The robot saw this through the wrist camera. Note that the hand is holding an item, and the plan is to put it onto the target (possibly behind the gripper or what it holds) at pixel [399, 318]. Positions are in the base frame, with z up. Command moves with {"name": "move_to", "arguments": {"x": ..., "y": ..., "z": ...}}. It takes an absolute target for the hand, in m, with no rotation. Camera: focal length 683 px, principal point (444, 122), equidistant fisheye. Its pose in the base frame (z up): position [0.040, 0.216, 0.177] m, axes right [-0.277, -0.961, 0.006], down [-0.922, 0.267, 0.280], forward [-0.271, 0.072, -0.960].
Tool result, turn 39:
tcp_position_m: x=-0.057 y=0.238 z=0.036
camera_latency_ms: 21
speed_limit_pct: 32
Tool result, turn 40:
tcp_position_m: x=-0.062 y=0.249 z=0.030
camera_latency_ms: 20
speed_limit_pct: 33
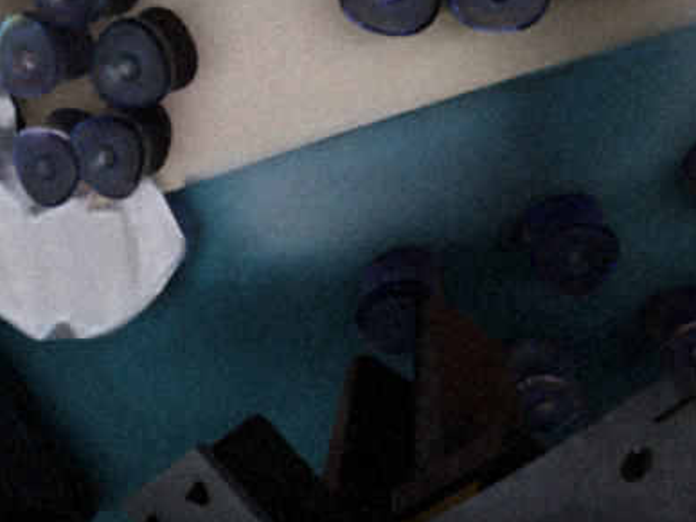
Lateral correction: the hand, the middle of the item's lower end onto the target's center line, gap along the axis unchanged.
{"name": "move_to", "arguments": {"x": -0.062, "y": 0.249, "z": 0.030}}
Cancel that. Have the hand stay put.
{"name": "move_to", "arguments": {"x": -0.062, "y": 0.249, "z": 0.030}}
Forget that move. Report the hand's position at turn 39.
x=-0.057 y=0.238 z=0.036
